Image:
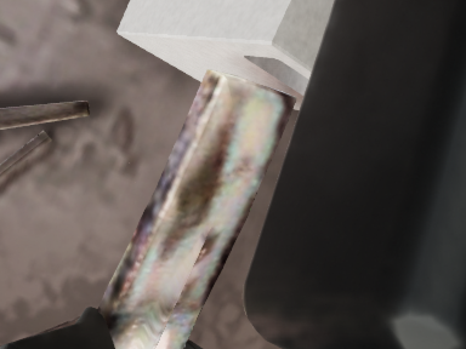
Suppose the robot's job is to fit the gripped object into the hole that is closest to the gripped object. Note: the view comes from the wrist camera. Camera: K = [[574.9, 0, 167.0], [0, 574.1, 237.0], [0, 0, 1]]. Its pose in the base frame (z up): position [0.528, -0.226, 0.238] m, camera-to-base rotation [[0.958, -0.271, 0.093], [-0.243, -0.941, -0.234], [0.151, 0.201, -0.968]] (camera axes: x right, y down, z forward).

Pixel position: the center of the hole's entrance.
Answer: (299, 84)
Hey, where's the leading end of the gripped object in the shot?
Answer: (255, 80)
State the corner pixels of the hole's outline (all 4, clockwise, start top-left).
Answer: (239, 54), (278, 58), (359, 113), (317, 105)
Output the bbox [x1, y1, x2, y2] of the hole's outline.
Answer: [239, 54, 359, 113]
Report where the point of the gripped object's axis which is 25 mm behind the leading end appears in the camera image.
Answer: (212, 179)
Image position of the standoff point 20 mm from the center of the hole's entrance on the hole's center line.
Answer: (261, 165)
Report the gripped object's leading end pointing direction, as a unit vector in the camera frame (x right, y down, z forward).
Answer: [0.37, -0.87, -0.31]
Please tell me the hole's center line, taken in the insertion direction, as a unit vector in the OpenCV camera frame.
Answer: [0.42, -0.90, -0.12]
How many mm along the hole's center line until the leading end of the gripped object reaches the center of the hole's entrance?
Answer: 3.0 mm
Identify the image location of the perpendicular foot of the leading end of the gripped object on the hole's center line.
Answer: (293, 96)
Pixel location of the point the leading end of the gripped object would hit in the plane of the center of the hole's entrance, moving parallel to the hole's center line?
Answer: (261, 67)
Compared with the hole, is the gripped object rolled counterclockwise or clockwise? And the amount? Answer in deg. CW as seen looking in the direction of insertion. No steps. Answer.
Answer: 1° clockwise
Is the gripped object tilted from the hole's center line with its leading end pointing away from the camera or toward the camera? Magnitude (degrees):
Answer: 11° toward
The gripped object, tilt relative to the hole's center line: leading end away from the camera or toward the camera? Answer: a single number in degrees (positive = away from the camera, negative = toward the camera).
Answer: -11
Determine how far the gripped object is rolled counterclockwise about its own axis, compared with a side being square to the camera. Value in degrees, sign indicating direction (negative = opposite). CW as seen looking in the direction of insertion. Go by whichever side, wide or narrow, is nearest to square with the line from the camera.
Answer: -35
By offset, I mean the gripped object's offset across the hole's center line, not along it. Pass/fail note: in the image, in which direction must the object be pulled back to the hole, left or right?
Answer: Right
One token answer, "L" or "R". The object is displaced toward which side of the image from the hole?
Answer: L
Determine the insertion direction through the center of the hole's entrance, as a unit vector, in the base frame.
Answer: [0.63, 0.78, 0.00]
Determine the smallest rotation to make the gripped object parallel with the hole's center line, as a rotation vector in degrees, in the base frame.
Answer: [-8, 7, -4]
